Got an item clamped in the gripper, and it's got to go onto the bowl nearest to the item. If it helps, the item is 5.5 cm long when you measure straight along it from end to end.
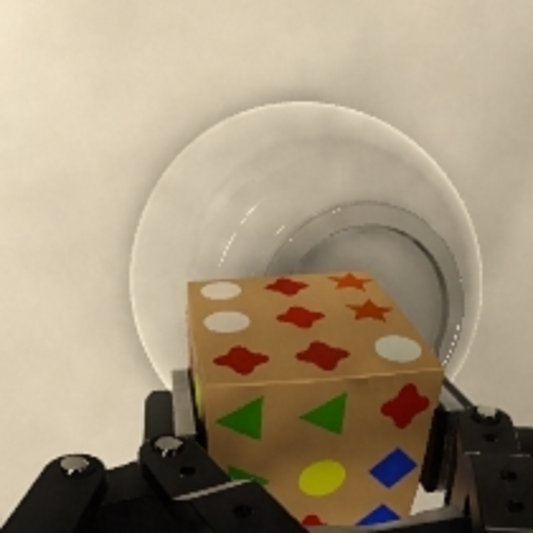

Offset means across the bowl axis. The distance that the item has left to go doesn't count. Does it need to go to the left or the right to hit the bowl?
right
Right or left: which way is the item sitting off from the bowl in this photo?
left
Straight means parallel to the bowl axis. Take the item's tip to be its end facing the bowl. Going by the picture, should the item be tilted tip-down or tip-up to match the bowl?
tip-down
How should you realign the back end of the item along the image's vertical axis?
Tilt it up
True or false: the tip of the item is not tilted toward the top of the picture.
False
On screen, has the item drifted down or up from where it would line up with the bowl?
Down
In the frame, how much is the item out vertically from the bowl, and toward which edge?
9.3 mm, toward the bottom edge
